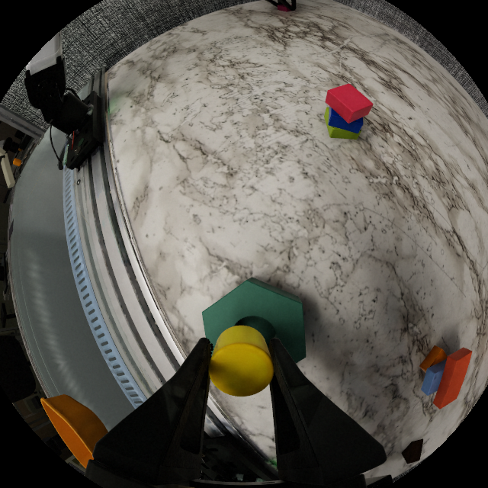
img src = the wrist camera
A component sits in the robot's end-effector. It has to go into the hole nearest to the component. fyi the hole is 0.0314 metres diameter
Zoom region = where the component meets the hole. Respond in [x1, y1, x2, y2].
[210, 280, 310, 380]
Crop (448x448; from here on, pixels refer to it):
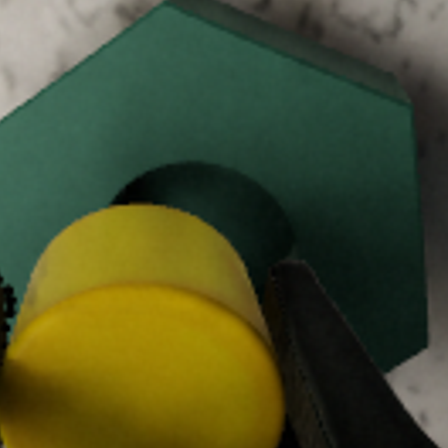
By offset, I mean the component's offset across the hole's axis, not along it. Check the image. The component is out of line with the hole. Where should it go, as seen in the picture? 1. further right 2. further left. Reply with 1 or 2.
1
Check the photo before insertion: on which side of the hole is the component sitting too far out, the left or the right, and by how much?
The left, 4.7 mm
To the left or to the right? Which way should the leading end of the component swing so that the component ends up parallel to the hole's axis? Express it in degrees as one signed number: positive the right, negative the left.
9
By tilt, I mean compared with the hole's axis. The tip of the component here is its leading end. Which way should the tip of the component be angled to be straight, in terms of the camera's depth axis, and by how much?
Toward the camera, 5°
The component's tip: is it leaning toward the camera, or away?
away
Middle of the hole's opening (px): (195, 257)
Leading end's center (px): (140, 305)
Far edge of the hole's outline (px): (161, 338)
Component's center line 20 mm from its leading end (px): (140, 371)
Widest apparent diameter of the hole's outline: 202 px
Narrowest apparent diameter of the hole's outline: 182 px
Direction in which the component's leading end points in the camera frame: [-0.02, 0.14, 0.99]
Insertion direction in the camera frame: [0.17, 0.10, 0.98]
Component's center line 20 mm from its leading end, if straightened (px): (107, 374)
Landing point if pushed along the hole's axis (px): (163, 253)
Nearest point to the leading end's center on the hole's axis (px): (176, 310)
